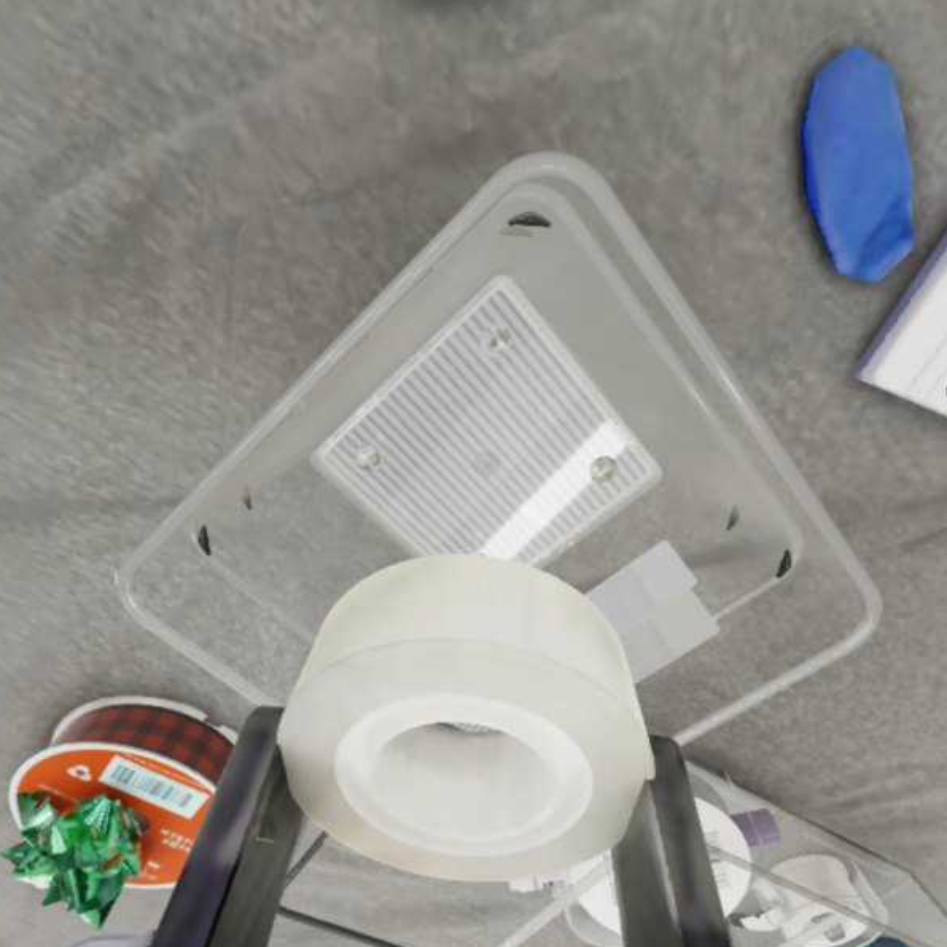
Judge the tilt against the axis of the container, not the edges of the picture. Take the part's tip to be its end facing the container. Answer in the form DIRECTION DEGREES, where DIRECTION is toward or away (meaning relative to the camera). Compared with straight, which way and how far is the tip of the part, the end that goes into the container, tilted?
toward 4
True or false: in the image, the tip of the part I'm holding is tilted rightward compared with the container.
True
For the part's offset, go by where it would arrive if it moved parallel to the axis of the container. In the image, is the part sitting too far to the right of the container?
No
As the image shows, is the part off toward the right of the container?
No
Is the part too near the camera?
No
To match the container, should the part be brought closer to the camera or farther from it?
Closer
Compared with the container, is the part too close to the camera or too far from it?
Too far
